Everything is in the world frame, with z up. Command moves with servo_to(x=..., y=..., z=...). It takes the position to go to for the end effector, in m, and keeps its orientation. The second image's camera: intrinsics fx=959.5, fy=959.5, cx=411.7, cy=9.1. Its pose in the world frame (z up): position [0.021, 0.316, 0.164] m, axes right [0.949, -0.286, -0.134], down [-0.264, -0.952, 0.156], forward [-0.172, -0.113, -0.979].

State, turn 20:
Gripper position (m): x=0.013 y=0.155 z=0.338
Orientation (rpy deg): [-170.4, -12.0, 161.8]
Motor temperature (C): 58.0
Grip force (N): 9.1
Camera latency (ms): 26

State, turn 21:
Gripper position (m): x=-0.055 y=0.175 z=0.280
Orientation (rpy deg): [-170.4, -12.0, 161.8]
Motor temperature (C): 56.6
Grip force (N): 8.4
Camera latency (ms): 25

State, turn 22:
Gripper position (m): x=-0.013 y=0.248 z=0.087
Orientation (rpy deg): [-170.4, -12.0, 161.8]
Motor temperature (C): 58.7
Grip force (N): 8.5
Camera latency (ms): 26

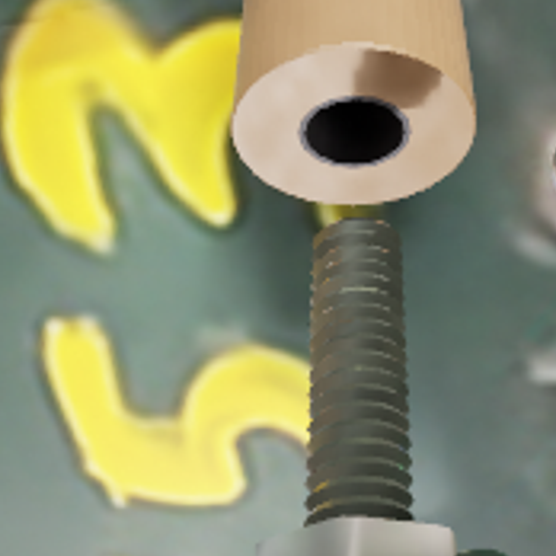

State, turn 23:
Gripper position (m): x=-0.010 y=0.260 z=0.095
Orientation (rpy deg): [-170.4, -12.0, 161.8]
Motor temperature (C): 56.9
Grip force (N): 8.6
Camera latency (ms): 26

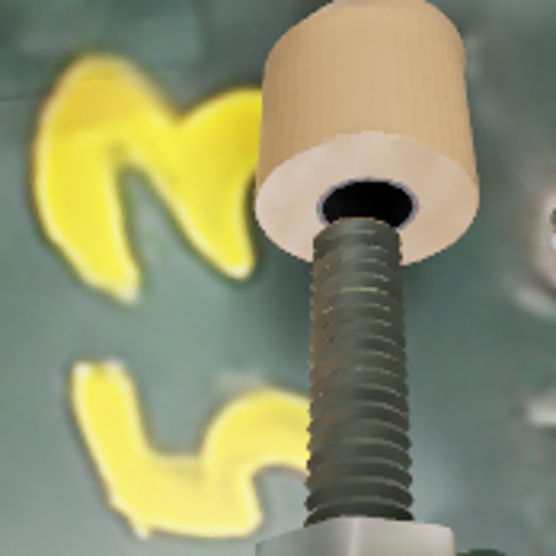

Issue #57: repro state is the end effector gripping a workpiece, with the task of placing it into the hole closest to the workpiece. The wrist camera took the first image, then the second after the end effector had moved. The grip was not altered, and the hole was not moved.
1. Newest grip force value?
8.6 N
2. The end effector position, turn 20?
x=0.013 y=0.155 z=0.338
